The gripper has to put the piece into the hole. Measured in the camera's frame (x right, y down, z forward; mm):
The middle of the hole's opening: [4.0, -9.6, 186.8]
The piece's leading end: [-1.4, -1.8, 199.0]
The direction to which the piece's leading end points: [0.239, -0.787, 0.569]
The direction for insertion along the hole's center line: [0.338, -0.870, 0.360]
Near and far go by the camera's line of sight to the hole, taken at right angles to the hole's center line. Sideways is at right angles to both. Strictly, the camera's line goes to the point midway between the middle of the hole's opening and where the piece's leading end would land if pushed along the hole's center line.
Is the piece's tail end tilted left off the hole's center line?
No
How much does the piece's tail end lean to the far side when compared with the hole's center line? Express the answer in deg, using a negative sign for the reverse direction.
-14
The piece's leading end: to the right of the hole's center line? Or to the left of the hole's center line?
Left
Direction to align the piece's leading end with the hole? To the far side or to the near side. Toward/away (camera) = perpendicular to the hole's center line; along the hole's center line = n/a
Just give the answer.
Near side
